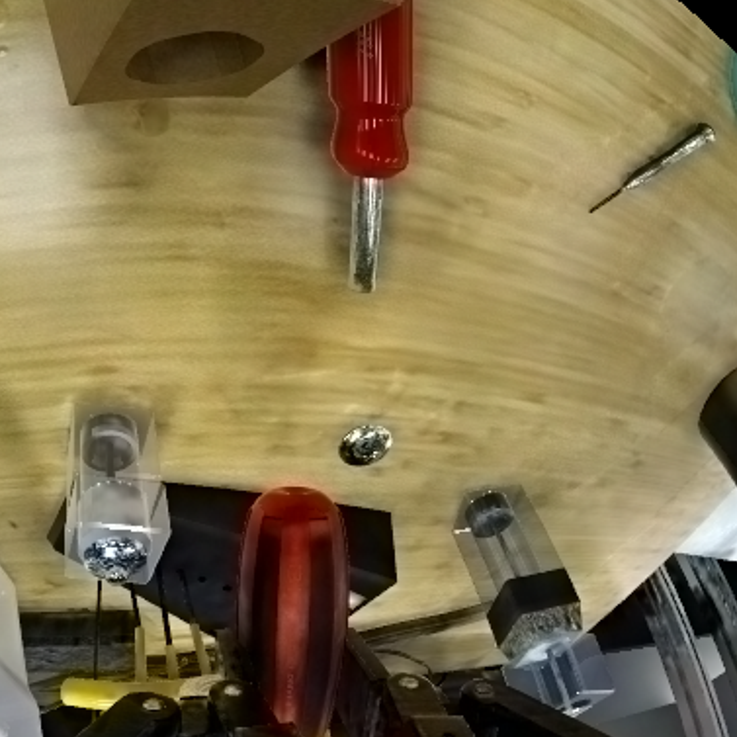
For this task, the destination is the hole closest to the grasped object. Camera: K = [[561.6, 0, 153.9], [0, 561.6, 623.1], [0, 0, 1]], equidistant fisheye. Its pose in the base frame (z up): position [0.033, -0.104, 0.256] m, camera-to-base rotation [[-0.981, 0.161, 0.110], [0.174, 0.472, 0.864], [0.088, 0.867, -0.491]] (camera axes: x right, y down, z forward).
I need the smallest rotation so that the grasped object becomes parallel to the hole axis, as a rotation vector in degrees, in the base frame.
[-8, -4, 7]
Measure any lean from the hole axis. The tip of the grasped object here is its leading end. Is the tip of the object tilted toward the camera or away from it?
away
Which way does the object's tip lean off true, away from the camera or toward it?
Away
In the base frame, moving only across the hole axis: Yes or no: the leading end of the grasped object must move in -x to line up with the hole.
No
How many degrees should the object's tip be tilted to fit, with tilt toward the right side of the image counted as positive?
-6°
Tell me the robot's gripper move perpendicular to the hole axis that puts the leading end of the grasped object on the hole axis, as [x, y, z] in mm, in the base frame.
[5.5, -0.4, 0.7]
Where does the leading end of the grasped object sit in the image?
(294, 490)
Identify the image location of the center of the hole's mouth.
(194, 59)
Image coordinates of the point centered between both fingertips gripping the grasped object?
(282, 660)
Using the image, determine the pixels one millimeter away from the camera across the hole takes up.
1.6
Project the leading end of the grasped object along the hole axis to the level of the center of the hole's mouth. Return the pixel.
(218, 58)
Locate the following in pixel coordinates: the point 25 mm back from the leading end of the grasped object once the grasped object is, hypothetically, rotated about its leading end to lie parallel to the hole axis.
(302, 575)
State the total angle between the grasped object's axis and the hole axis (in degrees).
11
